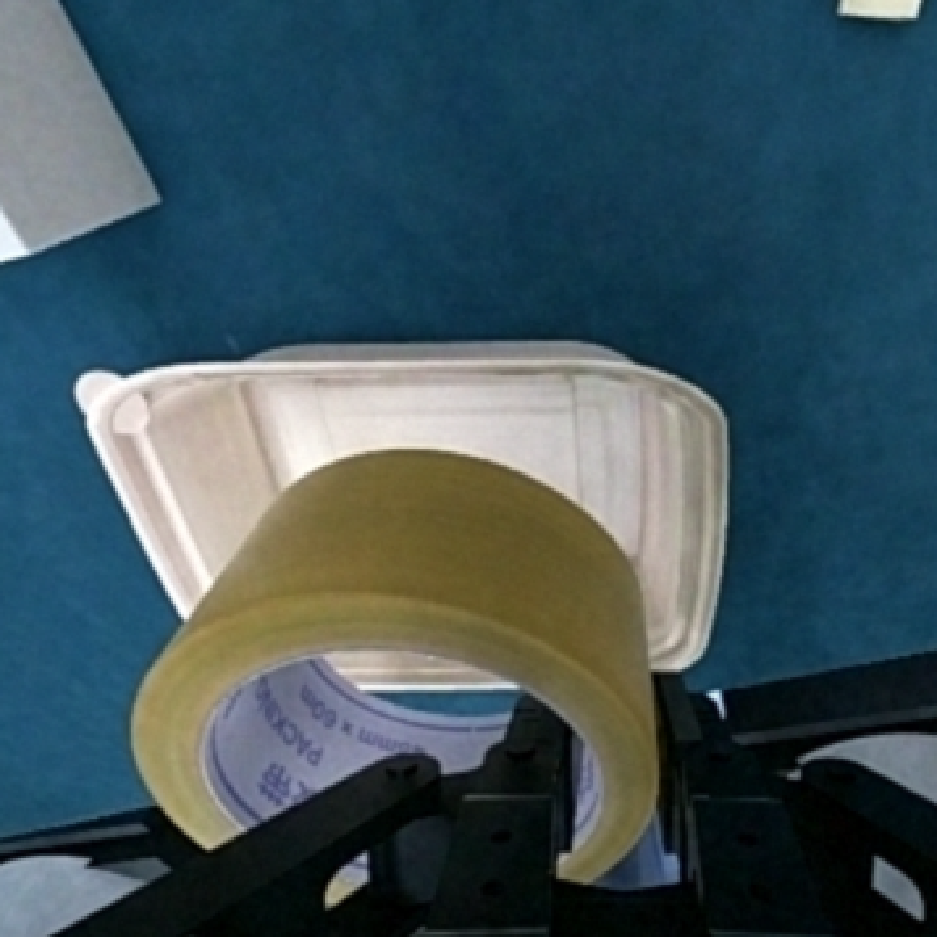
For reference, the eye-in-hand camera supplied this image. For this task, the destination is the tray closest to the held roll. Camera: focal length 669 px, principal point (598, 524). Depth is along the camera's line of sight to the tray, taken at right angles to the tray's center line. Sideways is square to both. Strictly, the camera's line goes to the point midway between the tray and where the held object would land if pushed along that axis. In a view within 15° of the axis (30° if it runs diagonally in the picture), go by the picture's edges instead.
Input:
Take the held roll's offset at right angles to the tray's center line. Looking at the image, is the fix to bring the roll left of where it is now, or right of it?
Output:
The fix is to bring it left.
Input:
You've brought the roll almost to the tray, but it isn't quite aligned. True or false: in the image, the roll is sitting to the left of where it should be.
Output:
False
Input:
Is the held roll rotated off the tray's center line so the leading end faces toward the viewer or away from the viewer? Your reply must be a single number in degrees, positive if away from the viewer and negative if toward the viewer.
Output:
1
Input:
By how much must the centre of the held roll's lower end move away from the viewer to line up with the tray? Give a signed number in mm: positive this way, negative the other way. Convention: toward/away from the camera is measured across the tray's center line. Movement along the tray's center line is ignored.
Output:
18.3
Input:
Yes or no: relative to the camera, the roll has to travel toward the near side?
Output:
No
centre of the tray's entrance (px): (434, 553)
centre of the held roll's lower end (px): (448, 618)
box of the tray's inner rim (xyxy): [74, 364, 724, 686]
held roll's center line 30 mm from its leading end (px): (423, 711)
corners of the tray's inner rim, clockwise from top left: (74, 374), (724, 364), (694, 682), (230, 686)
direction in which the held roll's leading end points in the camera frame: [0.00, -0.56, 0.83]
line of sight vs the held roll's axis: 44°
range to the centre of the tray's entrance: 22.3 cm
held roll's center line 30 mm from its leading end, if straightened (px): (423, 713)
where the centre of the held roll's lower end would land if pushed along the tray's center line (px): (475, 518)
